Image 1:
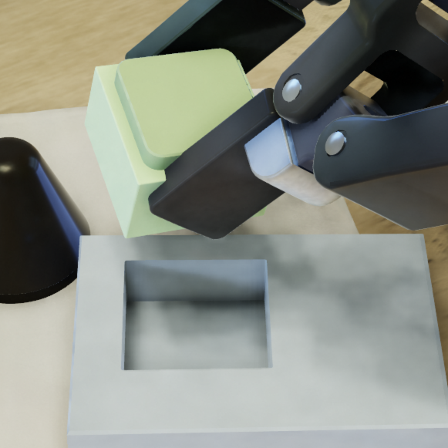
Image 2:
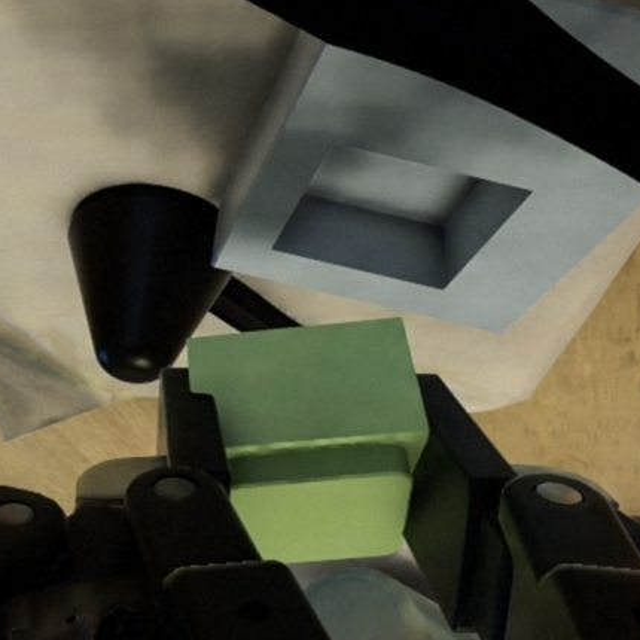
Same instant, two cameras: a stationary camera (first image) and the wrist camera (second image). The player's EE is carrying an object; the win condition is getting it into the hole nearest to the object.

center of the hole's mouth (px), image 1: [196, 312]
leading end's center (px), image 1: [173, 169]
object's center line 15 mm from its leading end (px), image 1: [185, 126]
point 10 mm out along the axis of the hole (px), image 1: [196, 282]
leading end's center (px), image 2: [294, 385]
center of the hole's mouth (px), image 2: [392, 222]
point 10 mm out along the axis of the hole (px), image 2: [391, 271]
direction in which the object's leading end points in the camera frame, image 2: [-0.02, -0.77, 0.64]
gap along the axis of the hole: 32.2 mm
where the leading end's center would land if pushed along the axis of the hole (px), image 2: [307, 220]
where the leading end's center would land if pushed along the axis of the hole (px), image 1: [174, 269]
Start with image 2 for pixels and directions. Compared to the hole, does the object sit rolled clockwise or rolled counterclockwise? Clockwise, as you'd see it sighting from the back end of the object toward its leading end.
counterclockwise
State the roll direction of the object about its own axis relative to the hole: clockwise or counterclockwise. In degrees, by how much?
18° counterclockwise
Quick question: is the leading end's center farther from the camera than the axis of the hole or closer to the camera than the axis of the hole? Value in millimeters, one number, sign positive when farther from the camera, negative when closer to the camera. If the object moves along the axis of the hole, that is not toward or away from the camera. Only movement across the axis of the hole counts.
+0.5
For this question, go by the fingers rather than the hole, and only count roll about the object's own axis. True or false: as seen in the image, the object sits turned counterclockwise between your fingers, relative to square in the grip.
True
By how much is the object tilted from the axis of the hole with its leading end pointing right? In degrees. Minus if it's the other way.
-12
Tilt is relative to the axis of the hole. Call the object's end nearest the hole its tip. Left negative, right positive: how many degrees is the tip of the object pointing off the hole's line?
-12°
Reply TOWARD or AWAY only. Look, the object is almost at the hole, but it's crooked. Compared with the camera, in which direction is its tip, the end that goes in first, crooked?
AWAY
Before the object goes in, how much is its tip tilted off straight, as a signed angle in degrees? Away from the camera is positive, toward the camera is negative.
+6°
